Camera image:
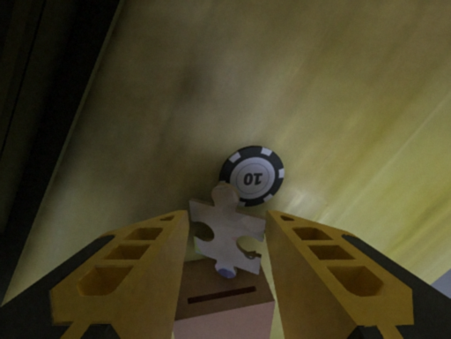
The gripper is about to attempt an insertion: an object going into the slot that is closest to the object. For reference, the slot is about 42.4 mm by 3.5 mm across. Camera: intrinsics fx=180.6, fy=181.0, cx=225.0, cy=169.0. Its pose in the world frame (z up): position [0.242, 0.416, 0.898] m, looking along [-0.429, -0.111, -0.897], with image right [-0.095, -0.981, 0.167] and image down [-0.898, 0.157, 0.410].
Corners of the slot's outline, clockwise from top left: (187, 298), (255, 285), (257, 291), (186, 304)
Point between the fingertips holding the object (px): (225, 217)
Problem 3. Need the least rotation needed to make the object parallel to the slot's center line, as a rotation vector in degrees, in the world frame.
[0, 3, 0]
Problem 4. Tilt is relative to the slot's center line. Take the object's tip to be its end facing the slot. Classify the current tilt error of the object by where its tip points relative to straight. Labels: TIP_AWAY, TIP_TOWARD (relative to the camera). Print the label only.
TIP_AWAY
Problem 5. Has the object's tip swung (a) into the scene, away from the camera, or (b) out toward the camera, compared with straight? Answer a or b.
a
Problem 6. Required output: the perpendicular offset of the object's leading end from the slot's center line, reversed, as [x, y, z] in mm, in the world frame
[0.3, 3.9, 10.2]
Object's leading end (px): (225, 275)
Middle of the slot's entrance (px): (222, 294)
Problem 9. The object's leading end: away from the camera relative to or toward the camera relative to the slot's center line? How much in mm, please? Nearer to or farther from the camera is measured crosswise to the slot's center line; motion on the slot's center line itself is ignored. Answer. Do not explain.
Away, 10.6 mm
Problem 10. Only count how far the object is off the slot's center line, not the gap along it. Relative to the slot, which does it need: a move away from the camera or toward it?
toward
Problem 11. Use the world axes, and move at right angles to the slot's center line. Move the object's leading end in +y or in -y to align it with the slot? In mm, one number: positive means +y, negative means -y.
+3.9
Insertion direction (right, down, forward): [0.02, 0.91, 0.42]
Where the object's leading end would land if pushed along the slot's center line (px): (226, 277)
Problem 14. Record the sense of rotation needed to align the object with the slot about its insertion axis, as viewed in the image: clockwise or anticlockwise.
anticlockwise
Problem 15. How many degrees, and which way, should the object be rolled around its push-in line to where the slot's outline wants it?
31° counterclockwise.
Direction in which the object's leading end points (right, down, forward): [0.00, 0.88, 0.47]
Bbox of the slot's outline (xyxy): [186, 285, 257, 304]
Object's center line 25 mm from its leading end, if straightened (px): (225, 247)
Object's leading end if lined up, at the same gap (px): (222, 292)
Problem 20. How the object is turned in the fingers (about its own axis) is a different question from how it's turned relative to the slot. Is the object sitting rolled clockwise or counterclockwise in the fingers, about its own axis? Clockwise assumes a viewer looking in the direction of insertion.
Clockwise
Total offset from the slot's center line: 10.9 mm
